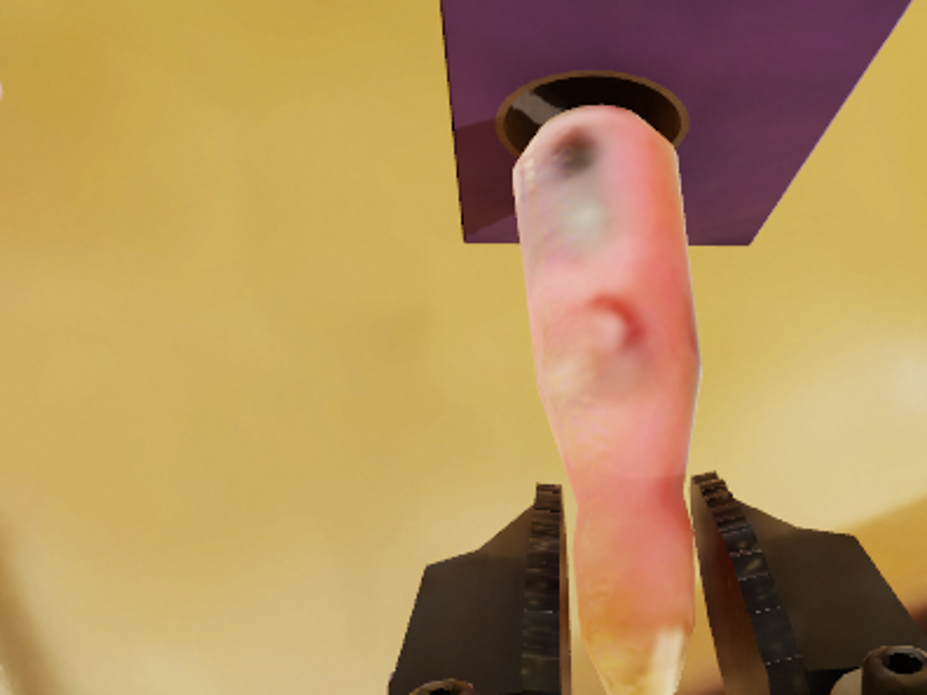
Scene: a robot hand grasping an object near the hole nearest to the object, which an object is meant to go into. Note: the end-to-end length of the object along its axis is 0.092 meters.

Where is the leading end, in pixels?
[592, 136]

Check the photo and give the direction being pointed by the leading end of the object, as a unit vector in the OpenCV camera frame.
[-0.10, -0.99, 0.09]

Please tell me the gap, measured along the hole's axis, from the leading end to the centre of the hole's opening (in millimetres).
2.9

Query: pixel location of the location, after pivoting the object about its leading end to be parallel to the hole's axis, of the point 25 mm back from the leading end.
[598, 323]

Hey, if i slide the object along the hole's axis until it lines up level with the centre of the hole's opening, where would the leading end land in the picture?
[591, 115]

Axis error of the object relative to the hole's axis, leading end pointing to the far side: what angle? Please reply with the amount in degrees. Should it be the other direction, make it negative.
+1

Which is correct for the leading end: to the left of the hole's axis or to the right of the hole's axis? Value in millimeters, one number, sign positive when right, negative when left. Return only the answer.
-0.2

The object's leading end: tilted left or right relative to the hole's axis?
left

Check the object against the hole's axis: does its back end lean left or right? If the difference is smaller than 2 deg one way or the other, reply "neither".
right

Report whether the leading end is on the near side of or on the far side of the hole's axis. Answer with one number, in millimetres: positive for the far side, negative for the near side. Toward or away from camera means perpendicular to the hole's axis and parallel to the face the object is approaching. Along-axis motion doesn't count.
-3.3

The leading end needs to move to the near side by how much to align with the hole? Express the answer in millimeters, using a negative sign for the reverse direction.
-3.3

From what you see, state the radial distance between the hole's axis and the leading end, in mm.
3.3
